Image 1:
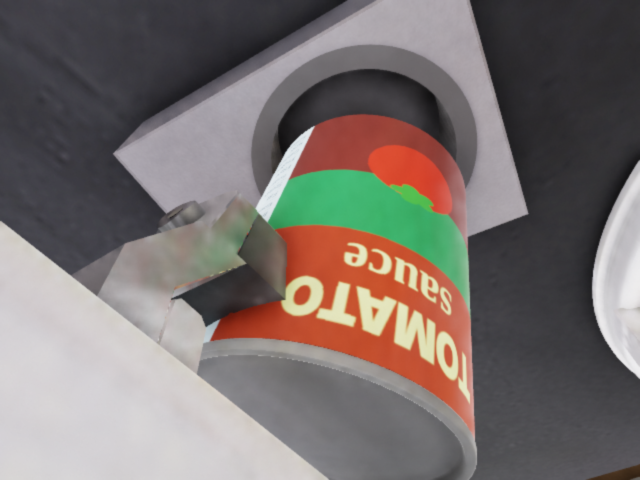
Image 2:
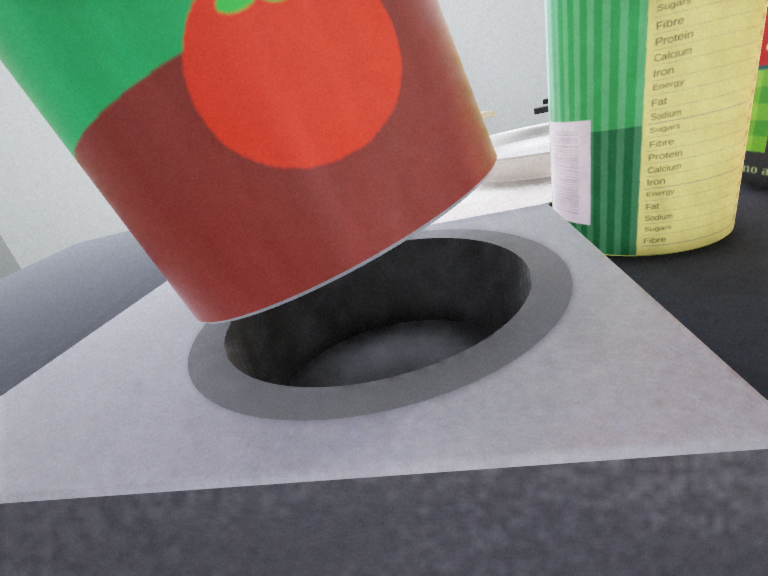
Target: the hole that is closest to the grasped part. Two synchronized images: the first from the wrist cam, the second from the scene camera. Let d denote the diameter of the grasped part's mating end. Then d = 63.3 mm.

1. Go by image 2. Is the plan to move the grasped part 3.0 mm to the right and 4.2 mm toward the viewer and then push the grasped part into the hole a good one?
No. That move goes the wrong way. Tilt the grasped part's rear end 14° to the right and 3° toward the viewer, pivoting on its leading end. Move the grasped part 3.0 mm to the right and 4.2 mm away from the viewer. Then slide it straight in.
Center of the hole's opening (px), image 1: [362, 165]
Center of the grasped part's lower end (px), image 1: [367, 200]
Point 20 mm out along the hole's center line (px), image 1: [367, 192]
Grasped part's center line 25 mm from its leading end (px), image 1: [354, 252]
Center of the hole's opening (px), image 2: [374, 290]
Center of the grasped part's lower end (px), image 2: [343, 228]
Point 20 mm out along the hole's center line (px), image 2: [352, 204]
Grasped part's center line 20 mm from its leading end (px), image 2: [290, 132]
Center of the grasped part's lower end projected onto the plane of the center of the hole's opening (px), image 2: [362, 301]
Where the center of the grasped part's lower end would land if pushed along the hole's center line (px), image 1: [363, 177]
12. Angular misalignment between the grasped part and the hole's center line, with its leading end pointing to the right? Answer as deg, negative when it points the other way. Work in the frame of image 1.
14
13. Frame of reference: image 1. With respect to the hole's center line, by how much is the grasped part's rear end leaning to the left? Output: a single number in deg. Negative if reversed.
14
